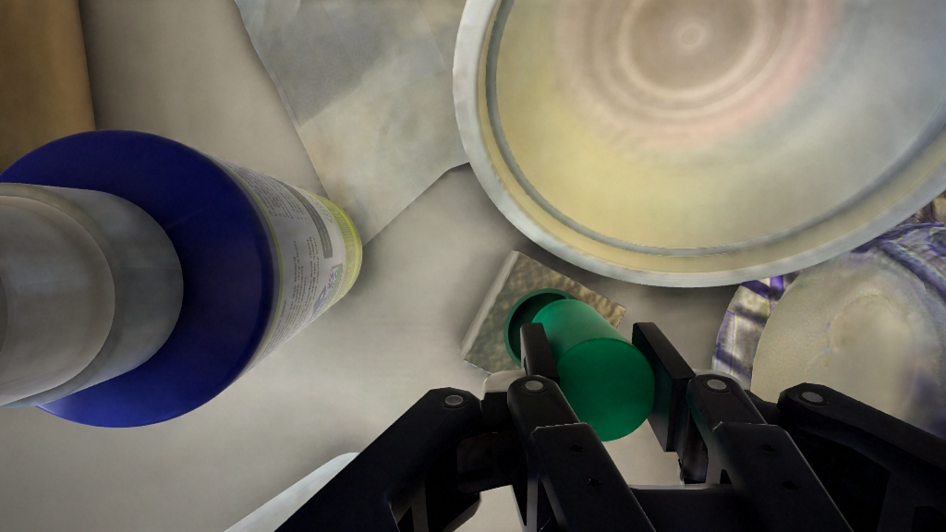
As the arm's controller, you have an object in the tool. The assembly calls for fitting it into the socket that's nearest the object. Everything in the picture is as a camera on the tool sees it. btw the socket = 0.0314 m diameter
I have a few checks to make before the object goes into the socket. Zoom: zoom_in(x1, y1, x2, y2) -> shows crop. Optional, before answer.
zoom_in(450, 190, 680, 420)
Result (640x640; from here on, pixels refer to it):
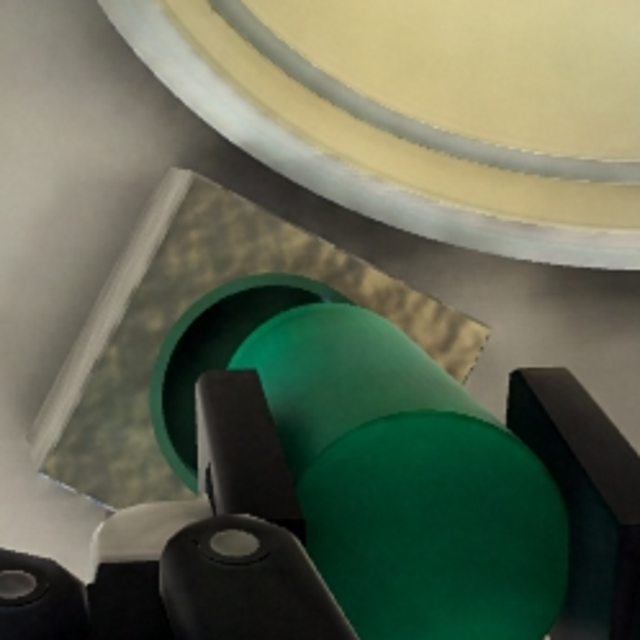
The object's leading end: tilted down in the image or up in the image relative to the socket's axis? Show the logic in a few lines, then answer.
Leading end at (325, 407)
50 mm back along its center line: (405, 527)
If it were straight, that would be at (452, 498)
The difference has a component of 28.9 px down in the image
At about 9.52 px/mm, that's 28.9 / 9.52 = 3.0 mm
Its tail end leans asin(3.0 / 50) = 3° that way, so its leading end points up in the image
Answer: up
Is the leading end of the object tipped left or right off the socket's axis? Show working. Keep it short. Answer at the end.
Leading end at (325, 407)
50 mm back along its center line: (405, 527)
If it were straight, that would be at (452, 498)
The difference has a component of 45.3 px left
At about 9.4 px/mm, that's 45.3 / 9.4 = 4.8 mm
Its tail end leans asin(4.8 / 50) = 6° that way, so its leading end points right
Answer: right
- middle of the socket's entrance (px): (272, 396)
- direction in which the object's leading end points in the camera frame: [0.01, -0.12, 0.99]
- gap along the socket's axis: 5.3 mm
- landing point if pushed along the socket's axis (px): (315, 400)
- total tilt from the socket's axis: 7 deg
